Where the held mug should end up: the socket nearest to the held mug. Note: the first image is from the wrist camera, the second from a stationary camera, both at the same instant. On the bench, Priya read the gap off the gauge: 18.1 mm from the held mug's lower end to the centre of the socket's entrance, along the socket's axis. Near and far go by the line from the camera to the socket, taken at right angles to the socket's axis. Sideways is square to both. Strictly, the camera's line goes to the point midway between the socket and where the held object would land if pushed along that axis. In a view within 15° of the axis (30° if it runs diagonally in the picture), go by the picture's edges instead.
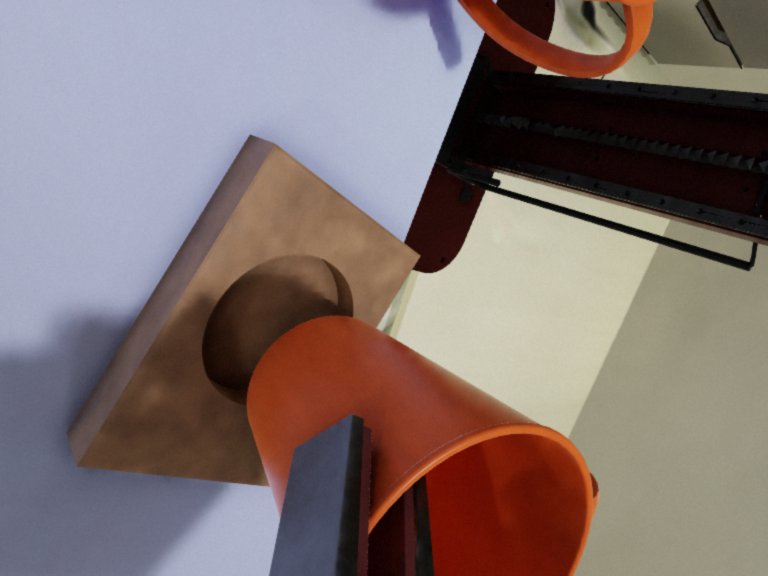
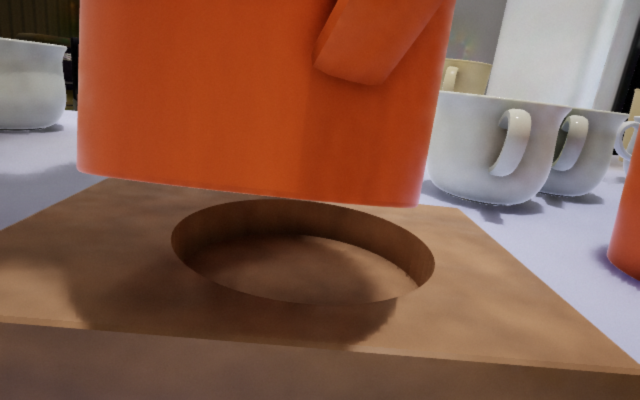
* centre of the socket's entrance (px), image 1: (285, 333)
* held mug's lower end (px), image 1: (326, 390)
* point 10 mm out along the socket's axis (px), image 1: (296, 343)
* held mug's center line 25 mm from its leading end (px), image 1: (349, 418)
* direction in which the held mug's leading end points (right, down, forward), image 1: [-0.46, -0.26, 0.85]
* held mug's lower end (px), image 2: (257, 189)
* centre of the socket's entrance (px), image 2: (305, 237)
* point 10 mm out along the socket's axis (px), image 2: (309, 203)
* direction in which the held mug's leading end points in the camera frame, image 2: [-0.11, 0.99, 0.03]
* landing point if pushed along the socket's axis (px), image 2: (252, 265)
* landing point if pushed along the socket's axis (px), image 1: (304, 369)
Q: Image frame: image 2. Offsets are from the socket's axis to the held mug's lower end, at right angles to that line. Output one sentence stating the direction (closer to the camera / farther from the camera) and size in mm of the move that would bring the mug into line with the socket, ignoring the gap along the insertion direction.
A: Move it 21 mm farther from the camera.
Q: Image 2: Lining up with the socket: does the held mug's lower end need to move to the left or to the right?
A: right
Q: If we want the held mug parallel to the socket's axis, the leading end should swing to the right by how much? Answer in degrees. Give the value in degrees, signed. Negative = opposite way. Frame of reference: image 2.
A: 1
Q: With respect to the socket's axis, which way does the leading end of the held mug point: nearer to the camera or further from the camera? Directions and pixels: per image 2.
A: nearer
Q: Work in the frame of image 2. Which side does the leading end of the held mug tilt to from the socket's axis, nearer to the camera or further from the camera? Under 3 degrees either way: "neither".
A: nearer
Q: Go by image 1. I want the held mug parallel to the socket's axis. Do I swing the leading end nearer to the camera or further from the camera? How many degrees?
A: nearer, 14 degrees
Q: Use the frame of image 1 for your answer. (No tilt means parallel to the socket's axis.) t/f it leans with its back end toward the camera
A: true
